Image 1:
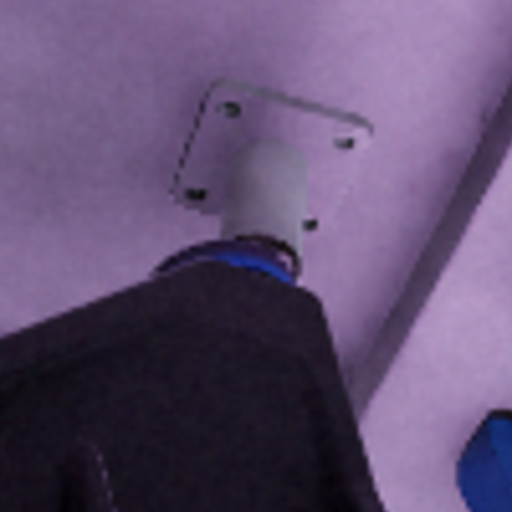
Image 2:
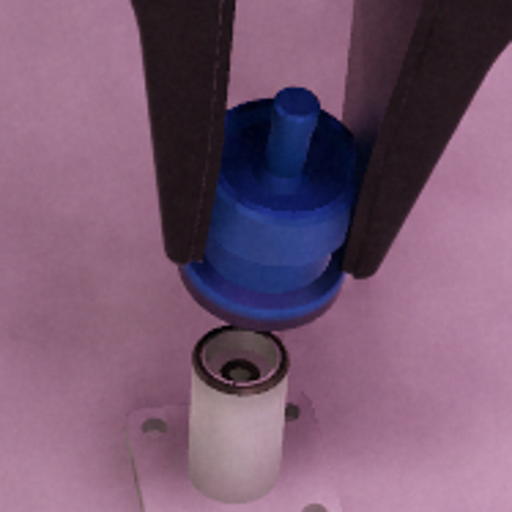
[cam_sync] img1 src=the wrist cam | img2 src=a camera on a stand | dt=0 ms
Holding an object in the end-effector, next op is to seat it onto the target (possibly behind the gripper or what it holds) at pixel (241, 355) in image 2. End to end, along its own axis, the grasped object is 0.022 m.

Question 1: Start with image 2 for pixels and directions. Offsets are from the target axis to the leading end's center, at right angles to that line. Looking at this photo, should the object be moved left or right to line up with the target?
It should be moved left.
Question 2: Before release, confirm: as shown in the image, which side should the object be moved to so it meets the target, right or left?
Left
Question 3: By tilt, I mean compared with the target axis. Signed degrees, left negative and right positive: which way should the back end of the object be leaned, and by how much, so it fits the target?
-5°
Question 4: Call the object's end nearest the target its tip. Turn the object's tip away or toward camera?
toward
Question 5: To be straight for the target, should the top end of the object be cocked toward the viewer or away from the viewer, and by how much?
Away from the viewer, 9°
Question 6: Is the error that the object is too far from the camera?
Yes
